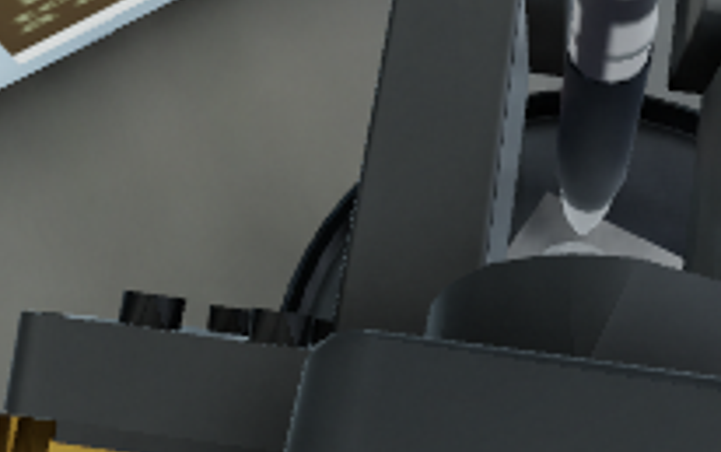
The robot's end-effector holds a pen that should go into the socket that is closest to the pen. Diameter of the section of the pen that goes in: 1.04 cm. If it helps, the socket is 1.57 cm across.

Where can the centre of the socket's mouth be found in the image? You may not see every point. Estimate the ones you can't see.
[575, 284]
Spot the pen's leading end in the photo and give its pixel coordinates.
[581, 227]
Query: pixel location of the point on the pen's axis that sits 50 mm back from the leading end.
[607, 57]
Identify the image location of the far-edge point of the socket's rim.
[581, 242]
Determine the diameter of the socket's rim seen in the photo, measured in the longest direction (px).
100 px
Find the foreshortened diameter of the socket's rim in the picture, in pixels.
84 px
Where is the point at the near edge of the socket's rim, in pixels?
[569, 327]
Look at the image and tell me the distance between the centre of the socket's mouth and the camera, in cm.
21.4 cm
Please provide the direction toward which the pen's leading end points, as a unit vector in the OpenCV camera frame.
[0.03, 0.46, 0.89]
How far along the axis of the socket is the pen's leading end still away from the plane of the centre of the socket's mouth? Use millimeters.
8 mm
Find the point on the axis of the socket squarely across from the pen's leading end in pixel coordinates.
[579, 259]
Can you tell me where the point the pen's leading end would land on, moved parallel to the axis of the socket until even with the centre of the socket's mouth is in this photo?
[578, 252]
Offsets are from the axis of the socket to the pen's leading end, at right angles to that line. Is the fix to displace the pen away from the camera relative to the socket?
No
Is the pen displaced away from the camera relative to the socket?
Yes
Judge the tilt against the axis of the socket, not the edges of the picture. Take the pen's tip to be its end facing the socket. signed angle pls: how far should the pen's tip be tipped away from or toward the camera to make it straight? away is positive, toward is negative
-7°
